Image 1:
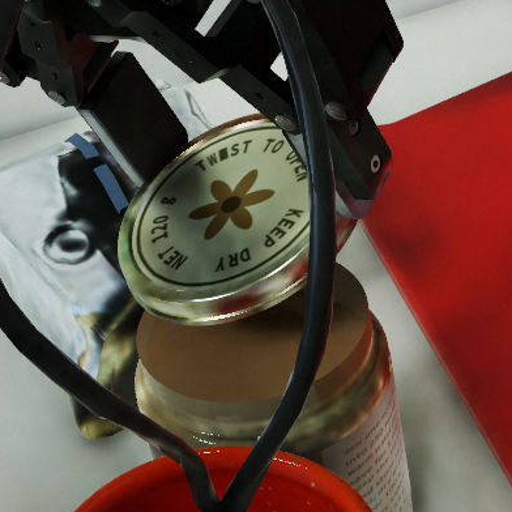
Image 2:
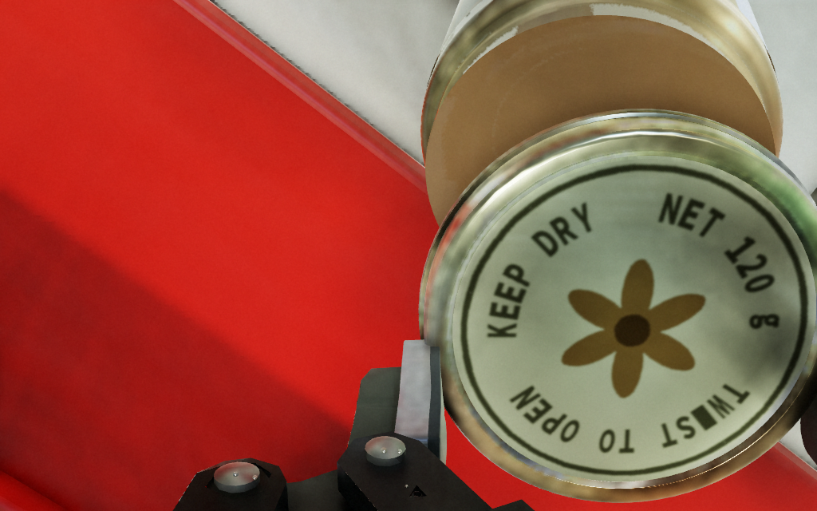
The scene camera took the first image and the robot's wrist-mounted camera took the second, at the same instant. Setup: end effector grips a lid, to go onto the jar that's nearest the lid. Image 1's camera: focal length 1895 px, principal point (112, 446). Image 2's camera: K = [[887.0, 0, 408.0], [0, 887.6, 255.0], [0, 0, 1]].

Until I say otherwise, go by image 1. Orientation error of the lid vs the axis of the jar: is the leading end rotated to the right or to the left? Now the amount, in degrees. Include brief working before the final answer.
Leading end at (243, 223)
10 mm back along its center line: (228, 200)
If it were straight, that would be at (237, 195)
The difference has a component of 9.8 px to the left
At about 3.61 px/mm, that's 9.8 / 3.61 = 2.7 mm
Its tail end leans asin(2.7 / 10) = 16° that way, so its leading end points to the right
Final answer: right, 16°
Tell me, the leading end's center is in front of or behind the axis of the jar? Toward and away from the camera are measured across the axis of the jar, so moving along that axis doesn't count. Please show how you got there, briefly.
Image 1: leading end at (243, 223), jar at (251, 322)
Image 2: leading end at (622, 310), jar at (593, 181)
Let g be the gap along the axis, d the offset away from image 1's camera, and s the offset to the right in image 1
s ≈ 3.6 mm
In image 1 it looks 27.5 mm out along the axis: 0.77 g + 0.64 d = 27.5
In image 2 it looks 5.7 mm across the axis (right is positive): 0.62 d - 0.78 s = 5.7
Solving: g = 24.3 mm, d = 13.7 mm
Final answer: behind
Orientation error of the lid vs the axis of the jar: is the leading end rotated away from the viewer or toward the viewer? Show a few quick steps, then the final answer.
Leading end at (243, 223)
10 mm back along its center line: (228, 200)
If it were straight, that would be at (237, 195)
The difference has a component of 1.4 px toward the viewer
At about 2.11 px/mm, that's 1.4 / 2.11 = 0.7 mm
Its tail end leans asin(0.7 / 10) = 4° that way, so its leading end points away from the viewer
Final answer: away
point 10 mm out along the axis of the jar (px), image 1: (245, 295)
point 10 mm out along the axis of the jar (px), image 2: (592, 207)
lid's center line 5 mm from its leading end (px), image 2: (628, 322)
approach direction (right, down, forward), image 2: [0.18, -0.56, 0.81]
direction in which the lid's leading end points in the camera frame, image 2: [0.03, -0.36, 0.93]
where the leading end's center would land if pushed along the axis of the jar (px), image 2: (620, 237)
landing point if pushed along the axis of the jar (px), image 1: (257, 290)
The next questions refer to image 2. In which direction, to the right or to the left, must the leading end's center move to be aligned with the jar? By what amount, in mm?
left, 5.3 mm
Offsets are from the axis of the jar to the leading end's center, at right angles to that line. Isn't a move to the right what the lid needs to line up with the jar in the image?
No
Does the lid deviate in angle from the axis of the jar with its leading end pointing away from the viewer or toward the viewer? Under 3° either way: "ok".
away
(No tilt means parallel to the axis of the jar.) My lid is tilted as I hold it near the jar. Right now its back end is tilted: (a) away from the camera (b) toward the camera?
b
